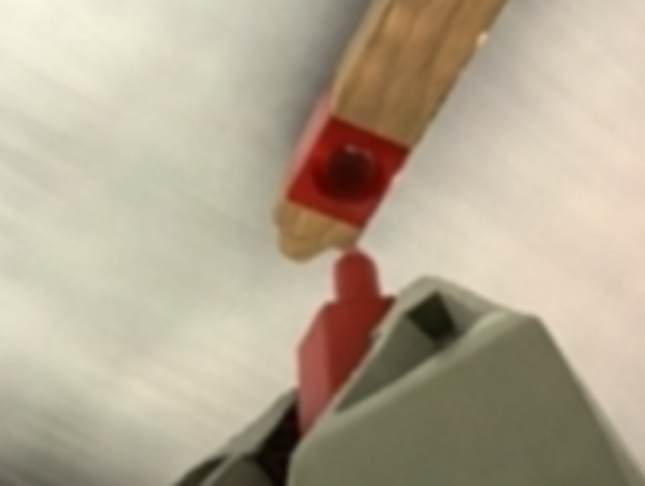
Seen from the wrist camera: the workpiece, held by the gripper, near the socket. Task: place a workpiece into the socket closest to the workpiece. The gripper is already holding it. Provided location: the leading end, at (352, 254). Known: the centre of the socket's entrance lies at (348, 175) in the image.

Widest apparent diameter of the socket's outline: 66 px
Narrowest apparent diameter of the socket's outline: 53 px
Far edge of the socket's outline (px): (345, 201)
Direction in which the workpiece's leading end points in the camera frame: [-0.11, -0.56, 0.82]
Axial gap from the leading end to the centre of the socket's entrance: 0.0188 m
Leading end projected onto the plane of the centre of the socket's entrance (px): (359, 183)
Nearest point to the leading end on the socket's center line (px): (340, 245)
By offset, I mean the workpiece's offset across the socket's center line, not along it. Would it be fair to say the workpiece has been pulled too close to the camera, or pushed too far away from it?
pushed
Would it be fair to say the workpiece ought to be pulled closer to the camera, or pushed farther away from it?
pulled
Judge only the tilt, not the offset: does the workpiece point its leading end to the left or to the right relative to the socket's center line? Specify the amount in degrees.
Left, 7 deg
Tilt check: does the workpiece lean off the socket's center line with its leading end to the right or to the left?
Left
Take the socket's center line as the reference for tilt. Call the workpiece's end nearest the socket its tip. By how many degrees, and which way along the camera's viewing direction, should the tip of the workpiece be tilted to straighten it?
7° toward the camera
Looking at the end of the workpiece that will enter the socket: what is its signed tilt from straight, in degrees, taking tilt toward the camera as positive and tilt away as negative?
-7°
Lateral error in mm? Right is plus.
2.2 mm
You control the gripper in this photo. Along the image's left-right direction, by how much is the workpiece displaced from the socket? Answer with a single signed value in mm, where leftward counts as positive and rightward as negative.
-2.2 mm
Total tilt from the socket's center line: 10 deg
